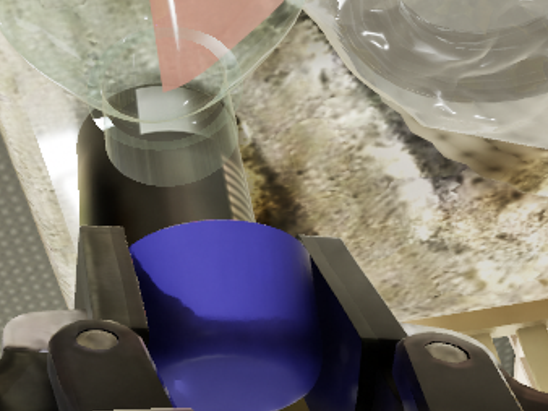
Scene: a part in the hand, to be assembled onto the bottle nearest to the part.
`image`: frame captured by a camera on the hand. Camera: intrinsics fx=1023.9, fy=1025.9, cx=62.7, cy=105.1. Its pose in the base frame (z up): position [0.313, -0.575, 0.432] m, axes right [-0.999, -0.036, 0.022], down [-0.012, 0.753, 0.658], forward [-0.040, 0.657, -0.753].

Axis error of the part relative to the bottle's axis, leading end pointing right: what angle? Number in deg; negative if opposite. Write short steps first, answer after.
Leading end at (211, 270)
20 mm back along its center line: (222, 389)
If it were straight, that would be at (229, 377)
The difference has a component of 8.7 px left
At about 6.86 px/mm, that's 8.7 / 6.86 = 1.3 mm
Its back end leans asin(1.3 / 20) = 4° that way, so its leading end points right
Answer: 4
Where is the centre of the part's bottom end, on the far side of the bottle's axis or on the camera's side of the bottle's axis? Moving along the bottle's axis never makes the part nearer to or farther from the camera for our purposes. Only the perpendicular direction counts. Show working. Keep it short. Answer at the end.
Leading end at (211, 270), bottle at (171, 140)
Gap along the axis ≈ 37.4 mm
Pushed straight on, it lands at (185, 114)
Its miss has a component of 22.8 px towards the camera
Scale that way ≈ 3.87 px/mm
Offset = 22.8 / 3.87 = 5.9 mm
Answer: camera's side
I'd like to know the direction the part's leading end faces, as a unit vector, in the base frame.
[-0.02, -0.18, -0.98]
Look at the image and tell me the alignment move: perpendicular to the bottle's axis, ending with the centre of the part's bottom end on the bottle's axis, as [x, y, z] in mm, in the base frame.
[2.0, 6.5, 0.0]
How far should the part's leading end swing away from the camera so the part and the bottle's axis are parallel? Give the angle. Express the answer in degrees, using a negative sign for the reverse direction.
10
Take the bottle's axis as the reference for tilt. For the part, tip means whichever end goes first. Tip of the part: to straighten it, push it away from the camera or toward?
Away
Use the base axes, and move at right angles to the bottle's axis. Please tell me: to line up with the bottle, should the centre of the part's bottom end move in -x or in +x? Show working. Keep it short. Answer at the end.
Move right ≈ -3.4 mm, along [-0.97, -0.22, 0.00]
Move away from the camera ≈ 5.9 mm, along [-0.22, 0.97, 0.00]
x: -3.4 × -0.97 + 5.9 × -0.22 = 2.0 mm
Answer: +x
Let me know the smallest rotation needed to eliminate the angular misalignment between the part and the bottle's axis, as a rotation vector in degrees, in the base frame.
[10, -1, 0]
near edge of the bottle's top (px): (163, 89)
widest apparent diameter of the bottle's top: 134 px
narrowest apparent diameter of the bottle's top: 97 px
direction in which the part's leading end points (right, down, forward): [0.01, -0.78, 0.63]
